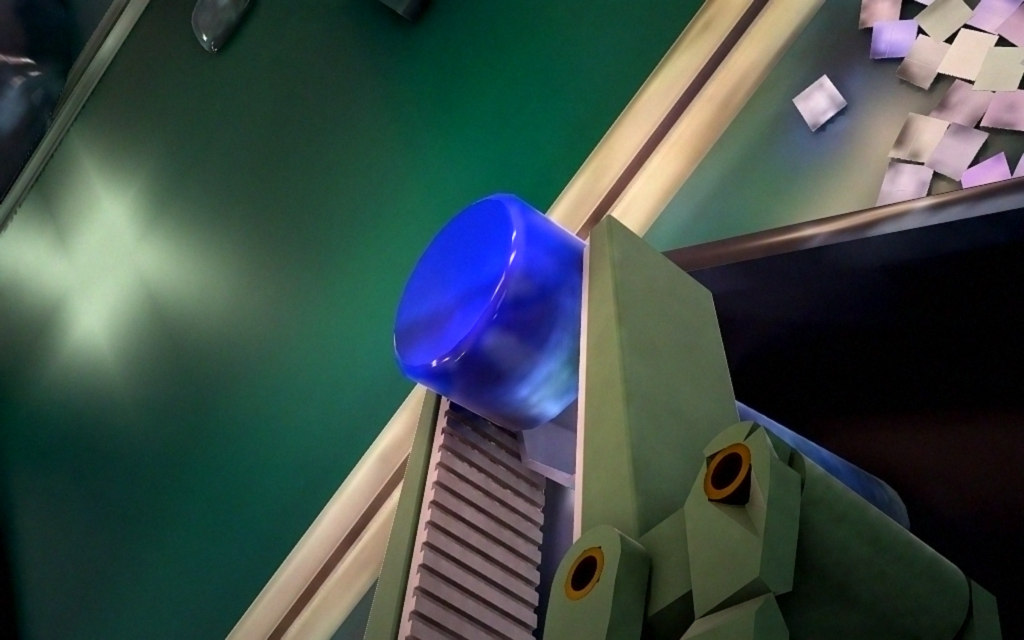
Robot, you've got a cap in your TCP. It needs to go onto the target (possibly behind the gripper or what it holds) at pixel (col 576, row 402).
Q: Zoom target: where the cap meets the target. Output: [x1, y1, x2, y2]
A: [240, 130, 680, 570]
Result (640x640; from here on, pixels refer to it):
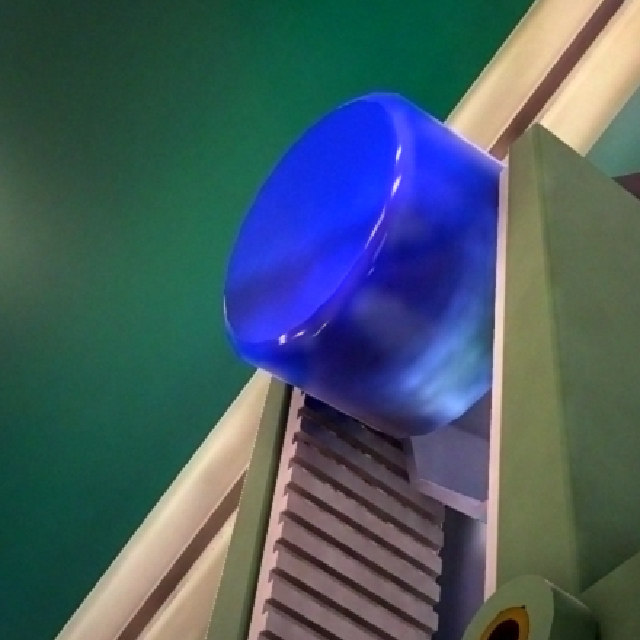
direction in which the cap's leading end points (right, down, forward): [0.75, 0.44, 0.49]
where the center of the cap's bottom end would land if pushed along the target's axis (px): [471, 314]
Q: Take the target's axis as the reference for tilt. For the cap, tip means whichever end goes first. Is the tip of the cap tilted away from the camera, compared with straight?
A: No
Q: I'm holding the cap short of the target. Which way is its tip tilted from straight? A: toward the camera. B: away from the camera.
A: A
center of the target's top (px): [488, 395]
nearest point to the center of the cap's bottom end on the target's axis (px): [466, 385]
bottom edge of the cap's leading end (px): [379, 432]
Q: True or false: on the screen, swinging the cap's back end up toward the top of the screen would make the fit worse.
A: True
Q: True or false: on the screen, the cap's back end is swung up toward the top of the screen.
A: True
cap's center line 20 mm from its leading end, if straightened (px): [335, 244]
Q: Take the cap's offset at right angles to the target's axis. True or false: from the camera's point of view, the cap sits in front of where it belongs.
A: False
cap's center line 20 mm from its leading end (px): [318, 226]
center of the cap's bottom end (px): [449, 303]
